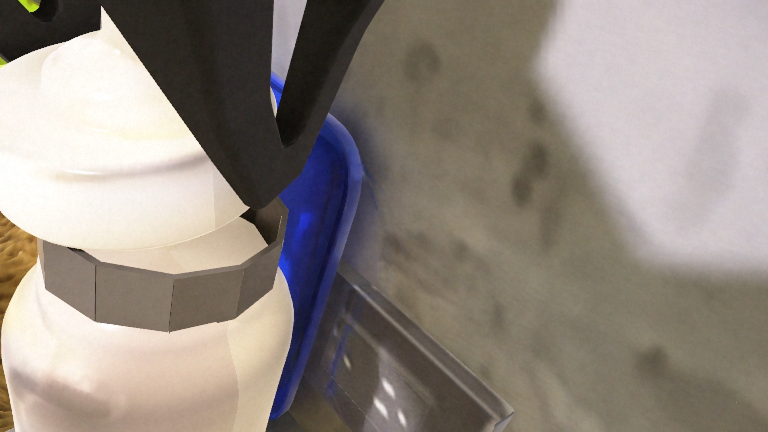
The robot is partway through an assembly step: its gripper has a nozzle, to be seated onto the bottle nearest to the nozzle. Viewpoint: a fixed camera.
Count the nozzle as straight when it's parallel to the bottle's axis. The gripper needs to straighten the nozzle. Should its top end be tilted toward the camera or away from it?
away

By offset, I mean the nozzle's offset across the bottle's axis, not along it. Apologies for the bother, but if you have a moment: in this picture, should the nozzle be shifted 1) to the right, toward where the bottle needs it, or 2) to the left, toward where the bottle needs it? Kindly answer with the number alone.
1

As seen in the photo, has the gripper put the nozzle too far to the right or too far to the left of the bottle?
It has put it too far to the left.

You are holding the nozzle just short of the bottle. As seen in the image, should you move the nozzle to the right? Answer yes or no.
Yes

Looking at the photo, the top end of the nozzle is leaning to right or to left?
left

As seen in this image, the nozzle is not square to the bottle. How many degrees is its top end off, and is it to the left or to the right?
7 degrees, to the left

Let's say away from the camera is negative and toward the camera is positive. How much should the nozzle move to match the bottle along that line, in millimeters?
+6.4 mm
